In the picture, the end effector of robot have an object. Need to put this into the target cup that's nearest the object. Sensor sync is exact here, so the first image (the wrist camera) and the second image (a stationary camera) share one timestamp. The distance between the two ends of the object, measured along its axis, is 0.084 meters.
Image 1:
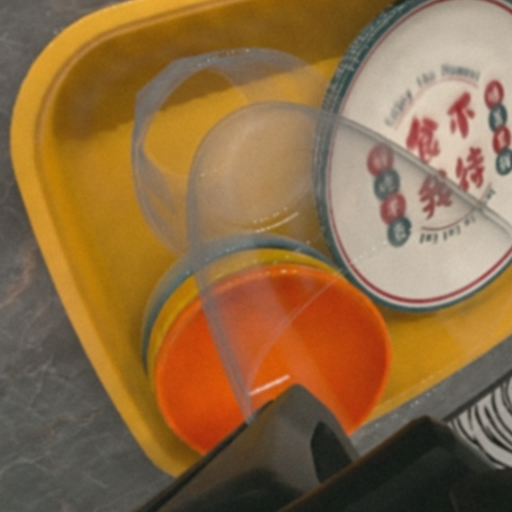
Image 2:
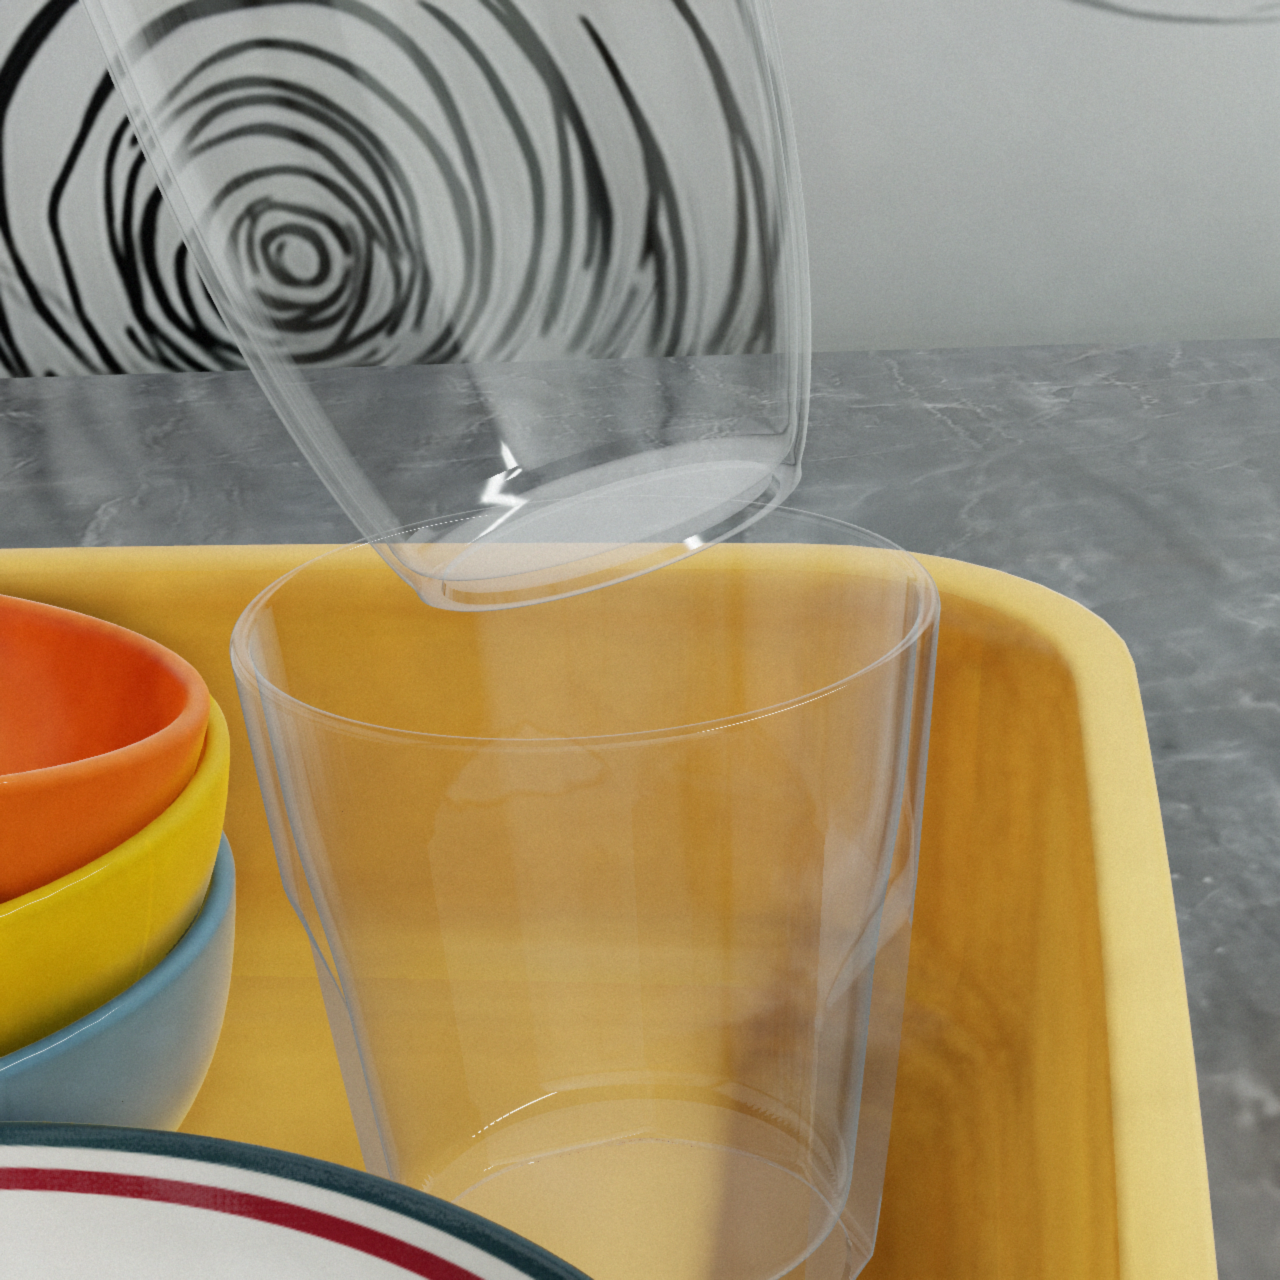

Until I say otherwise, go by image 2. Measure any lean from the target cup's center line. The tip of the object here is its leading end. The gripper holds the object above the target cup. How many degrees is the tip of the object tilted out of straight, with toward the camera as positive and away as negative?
+5°

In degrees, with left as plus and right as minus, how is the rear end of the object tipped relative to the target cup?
+14°

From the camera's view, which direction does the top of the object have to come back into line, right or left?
Right

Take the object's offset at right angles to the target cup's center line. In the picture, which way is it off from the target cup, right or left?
right

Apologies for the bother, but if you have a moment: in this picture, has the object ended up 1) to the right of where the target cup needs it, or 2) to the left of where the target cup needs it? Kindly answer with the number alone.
1

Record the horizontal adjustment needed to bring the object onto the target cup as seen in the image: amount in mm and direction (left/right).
3.6 mm left
